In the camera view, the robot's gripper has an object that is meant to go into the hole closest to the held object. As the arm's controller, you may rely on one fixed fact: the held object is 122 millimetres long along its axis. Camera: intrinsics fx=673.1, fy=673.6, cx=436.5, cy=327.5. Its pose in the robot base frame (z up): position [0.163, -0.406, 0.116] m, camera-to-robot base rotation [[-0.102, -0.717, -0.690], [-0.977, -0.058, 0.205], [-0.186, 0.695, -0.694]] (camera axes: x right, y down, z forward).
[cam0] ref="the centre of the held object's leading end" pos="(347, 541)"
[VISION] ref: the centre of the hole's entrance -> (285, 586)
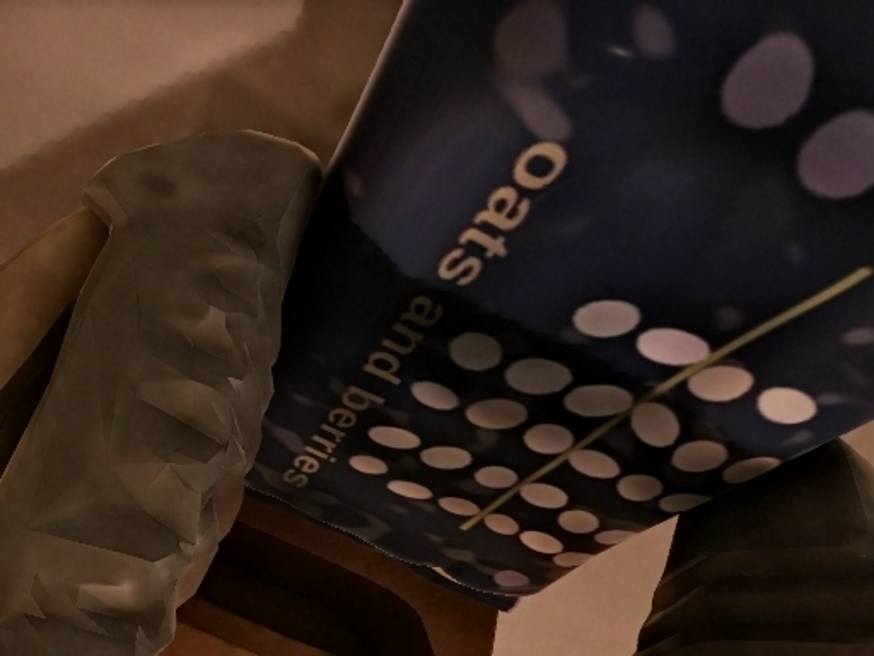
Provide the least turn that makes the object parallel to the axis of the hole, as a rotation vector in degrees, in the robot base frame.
[1, 2, -4]
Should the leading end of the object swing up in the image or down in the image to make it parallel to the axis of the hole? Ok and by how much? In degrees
down, 1.2 deg
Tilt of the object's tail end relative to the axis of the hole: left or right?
left
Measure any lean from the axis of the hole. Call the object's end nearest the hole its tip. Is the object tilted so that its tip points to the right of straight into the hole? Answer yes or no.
yes
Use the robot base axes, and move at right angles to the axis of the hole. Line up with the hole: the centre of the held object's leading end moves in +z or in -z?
+z
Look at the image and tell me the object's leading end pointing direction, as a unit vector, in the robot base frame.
[-0.83, 0.55, -0.04]
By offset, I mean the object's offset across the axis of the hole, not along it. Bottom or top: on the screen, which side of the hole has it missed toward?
top
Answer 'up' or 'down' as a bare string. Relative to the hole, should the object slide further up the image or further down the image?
down
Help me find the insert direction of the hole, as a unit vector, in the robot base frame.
[-0.79, 0.61, 0.00]
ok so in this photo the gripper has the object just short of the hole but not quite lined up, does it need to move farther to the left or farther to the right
farther to the left
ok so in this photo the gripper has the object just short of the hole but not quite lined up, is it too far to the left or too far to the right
too far to the right
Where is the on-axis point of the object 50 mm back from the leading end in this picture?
(487, 416)
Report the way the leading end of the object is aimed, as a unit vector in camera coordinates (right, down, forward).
[-0.45, 0.54, 0.71]
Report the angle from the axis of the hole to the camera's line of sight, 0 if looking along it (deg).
25.0 deg
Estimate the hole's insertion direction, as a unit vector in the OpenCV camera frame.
[-0.51, 0.53, 0.67]
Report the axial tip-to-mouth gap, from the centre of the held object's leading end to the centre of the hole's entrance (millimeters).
15 mm
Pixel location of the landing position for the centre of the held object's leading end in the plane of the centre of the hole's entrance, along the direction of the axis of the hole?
(314, 565)
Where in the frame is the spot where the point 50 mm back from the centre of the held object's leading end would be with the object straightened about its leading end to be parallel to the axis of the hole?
(512, 416)
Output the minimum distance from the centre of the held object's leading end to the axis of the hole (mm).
7 mm
